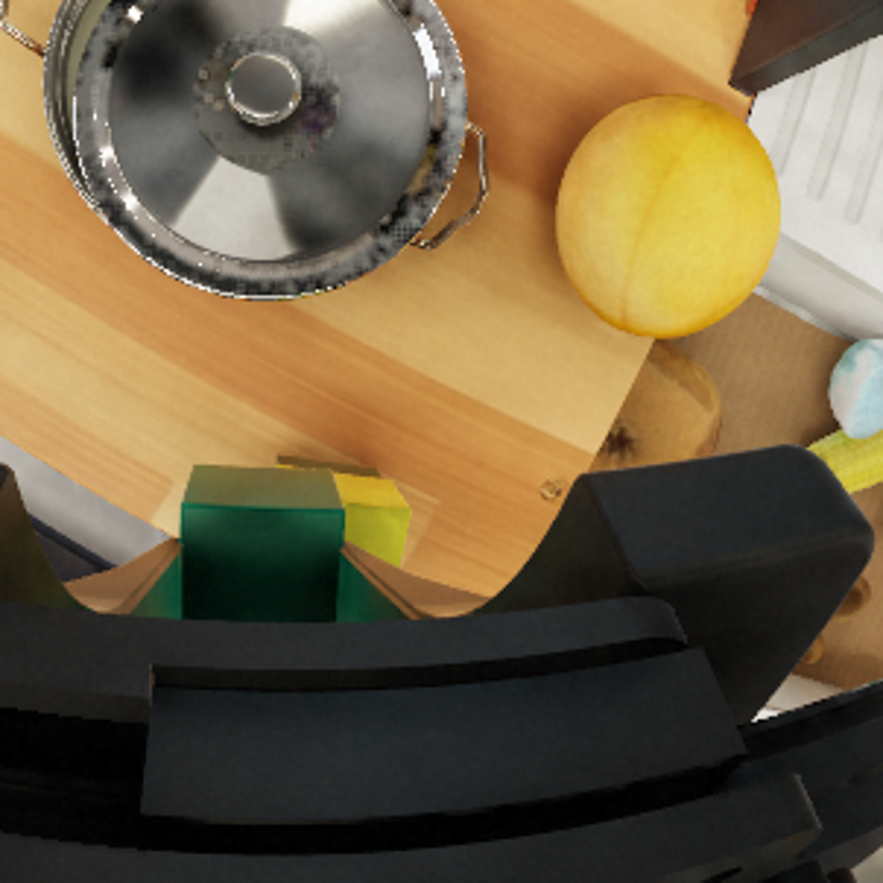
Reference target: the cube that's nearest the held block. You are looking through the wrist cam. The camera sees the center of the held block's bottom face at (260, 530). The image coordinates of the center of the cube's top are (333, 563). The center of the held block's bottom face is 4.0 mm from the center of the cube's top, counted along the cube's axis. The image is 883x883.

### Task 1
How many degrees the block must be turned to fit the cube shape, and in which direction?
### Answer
7.5° clockwise

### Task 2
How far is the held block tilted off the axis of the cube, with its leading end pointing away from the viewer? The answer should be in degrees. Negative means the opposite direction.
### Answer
-1.4

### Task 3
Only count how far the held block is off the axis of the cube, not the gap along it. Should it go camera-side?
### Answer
No.

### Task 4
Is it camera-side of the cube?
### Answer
Yes.

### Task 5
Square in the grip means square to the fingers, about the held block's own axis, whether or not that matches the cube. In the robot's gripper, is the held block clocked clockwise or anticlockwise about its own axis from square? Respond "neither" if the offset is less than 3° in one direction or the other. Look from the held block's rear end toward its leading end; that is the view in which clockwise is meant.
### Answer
neither
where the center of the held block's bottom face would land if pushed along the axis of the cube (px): (260, 524)
